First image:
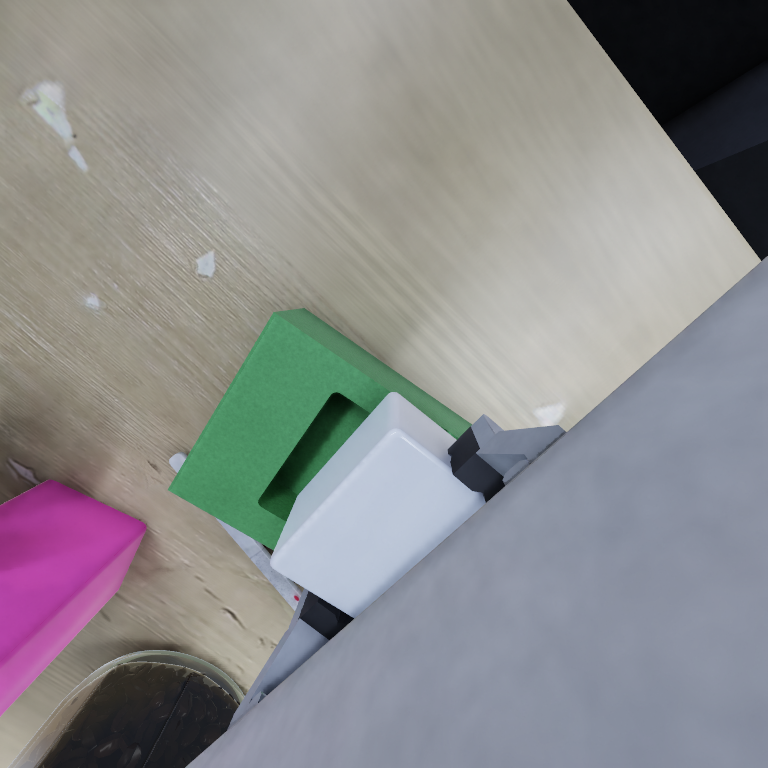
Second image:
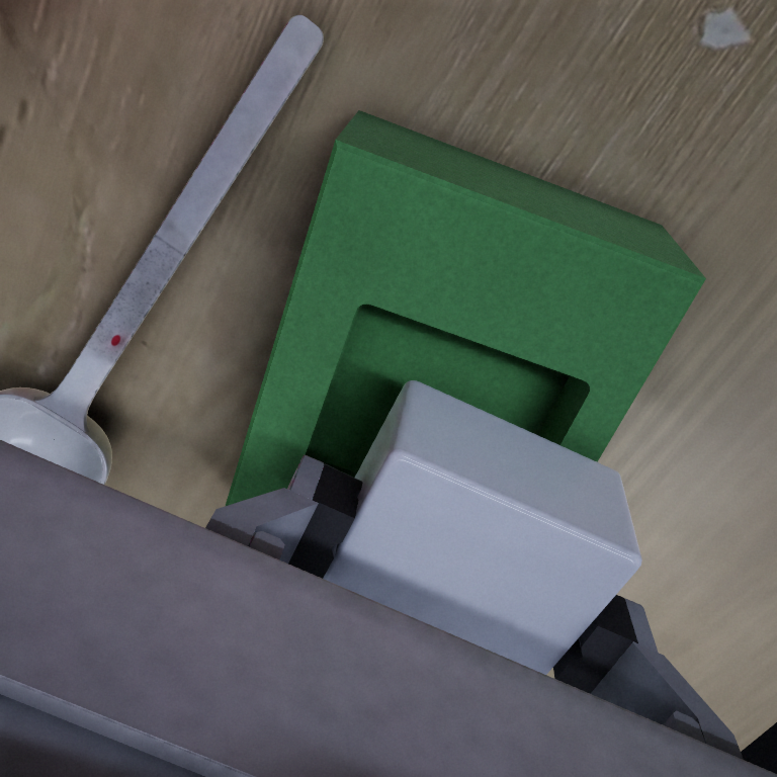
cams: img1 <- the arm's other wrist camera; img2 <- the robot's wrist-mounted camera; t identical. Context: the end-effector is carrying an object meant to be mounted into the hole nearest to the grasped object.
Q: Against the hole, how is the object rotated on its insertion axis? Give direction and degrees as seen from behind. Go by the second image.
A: Clockwise 5°
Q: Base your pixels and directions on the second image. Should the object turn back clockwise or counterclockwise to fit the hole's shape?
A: counterclockwise
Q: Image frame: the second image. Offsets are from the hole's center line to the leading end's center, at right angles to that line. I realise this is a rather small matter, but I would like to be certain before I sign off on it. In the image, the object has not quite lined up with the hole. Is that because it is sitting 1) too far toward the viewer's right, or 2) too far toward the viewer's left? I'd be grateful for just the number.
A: 1
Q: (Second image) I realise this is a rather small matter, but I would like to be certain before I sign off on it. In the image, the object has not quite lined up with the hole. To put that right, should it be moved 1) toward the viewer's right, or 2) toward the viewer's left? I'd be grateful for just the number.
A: 2
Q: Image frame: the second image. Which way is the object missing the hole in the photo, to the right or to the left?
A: It's missing it to the right.
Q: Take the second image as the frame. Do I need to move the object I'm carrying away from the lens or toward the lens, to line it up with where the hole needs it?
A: I need to move it toward the lens.
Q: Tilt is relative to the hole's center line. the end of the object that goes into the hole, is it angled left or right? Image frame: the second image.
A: right
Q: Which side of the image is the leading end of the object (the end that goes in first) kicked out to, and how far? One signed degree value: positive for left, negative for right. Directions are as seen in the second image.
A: -2°
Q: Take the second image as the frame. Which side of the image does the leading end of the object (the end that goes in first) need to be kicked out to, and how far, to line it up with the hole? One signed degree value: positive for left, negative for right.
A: 2°
